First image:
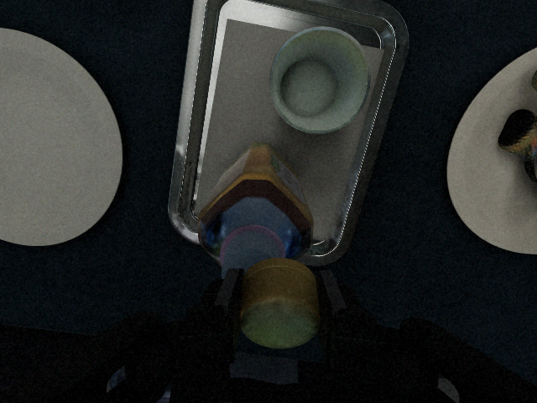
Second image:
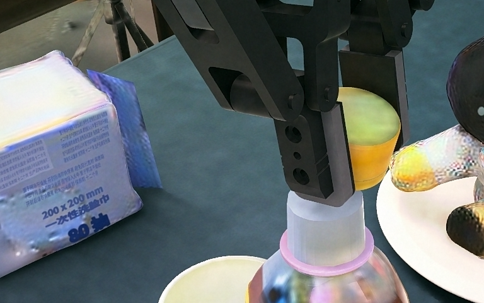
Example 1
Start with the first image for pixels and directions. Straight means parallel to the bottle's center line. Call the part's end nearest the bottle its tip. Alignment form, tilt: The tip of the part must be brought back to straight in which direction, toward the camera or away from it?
The tip must be brought back 17° away from the camera.
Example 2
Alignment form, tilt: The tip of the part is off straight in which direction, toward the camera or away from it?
The tip is off straight by 17° toward the camera.
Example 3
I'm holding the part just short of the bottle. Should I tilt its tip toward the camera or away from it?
Away from the camera.
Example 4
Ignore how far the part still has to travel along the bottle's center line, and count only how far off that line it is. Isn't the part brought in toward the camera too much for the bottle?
Yes
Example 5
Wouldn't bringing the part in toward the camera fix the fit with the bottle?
No
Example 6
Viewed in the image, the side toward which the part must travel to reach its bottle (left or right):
Left
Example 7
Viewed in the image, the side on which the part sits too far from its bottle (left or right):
Right
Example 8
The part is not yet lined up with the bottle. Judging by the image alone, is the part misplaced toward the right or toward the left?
Toward the right
